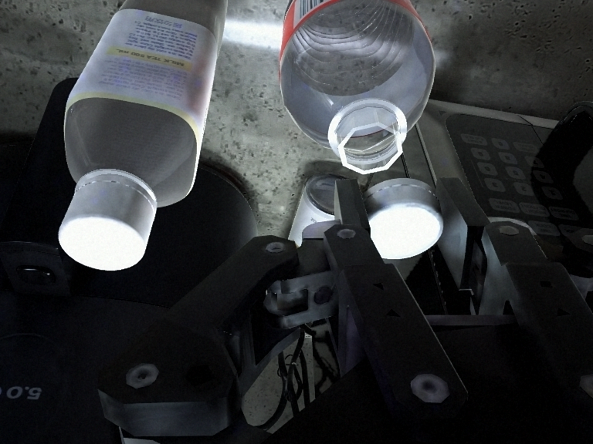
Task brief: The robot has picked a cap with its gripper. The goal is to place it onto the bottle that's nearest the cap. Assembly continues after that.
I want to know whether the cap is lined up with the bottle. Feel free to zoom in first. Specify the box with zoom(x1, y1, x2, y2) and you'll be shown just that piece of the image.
zoom(320, 80, 510, 270)
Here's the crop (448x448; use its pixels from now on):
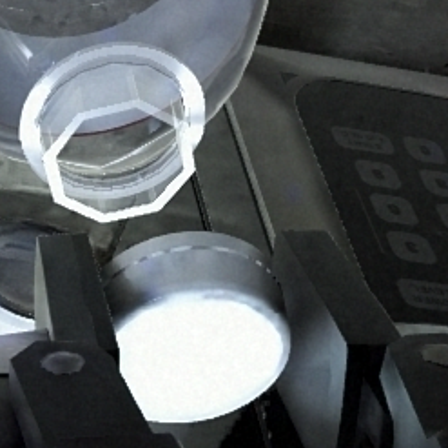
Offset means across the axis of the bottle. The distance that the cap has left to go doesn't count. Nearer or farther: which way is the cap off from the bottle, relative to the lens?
Farther
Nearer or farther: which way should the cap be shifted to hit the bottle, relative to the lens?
Nearer
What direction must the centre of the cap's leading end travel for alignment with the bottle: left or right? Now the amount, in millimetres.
3.8 mm left
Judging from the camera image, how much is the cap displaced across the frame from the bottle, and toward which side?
3.8 mm toward the right
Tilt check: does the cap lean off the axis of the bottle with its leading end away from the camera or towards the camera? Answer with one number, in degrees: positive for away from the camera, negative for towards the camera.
0
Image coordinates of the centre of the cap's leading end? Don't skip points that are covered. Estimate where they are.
(179, 304)
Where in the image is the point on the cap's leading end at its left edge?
(82, 325)
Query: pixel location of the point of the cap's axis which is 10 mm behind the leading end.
(190, 354)
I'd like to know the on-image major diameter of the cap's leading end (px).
200
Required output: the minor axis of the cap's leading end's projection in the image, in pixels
136
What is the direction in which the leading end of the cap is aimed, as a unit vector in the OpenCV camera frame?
[-0.01, -0.72, 0.70]
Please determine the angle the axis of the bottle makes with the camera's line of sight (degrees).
39
